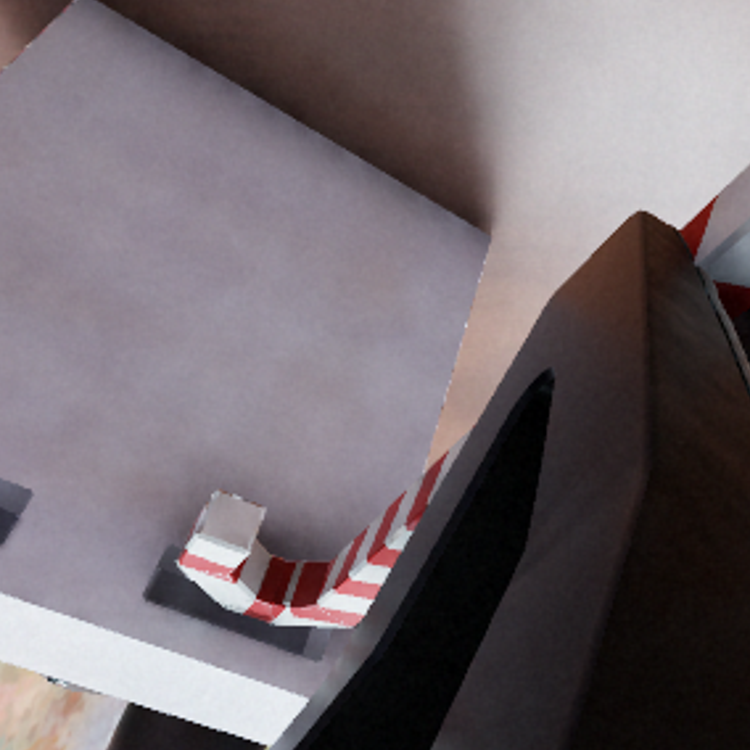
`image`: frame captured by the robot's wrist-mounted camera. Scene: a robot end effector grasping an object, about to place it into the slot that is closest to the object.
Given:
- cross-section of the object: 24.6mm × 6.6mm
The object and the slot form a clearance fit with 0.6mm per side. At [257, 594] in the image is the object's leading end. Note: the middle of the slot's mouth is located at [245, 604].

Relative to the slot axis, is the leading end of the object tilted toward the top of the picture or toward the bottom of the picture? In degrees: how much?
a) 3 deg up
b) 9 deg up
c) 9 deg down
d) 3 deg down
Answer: d
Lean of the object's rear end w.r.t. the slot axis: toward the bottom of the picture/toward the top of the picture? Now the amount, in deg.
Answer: 3 deg up
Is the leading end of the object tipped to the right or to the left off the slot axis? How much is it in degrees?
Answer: 3 deg right
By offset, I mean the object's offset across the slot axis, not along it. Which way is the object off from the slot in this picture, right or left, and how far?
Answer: Right, 1 mm
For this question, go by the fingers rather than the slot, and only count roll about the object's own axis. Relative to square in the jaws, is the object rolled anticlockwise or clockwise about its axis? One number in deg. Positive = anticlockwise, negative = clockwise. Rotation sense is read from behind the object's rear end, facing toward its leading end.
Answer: 1
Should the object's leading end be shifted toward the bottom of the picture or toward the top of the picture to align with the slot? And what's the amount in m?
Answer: 0.001 m down
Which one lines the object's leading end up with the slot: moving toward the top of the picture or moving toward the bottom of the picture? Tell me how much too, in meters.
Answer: 0.001 m down
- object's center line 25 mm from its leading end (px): [318, 529]
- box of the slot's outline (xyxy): [140, 543, 338, 663]
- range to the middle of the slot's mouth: 13.3 cm
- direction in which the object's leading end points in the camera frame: [-0.53, 0.53, 0.66]
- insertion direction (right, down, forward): [-0.57, 0.48, 0.67]
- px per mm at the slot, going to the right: 7.3
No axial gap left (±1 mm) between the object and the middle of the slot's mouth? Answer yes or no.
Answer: yes
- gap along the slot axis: 0.001 m
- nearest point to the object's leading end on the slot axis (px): [247, 602]
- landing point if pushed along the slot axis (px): [254, 595]
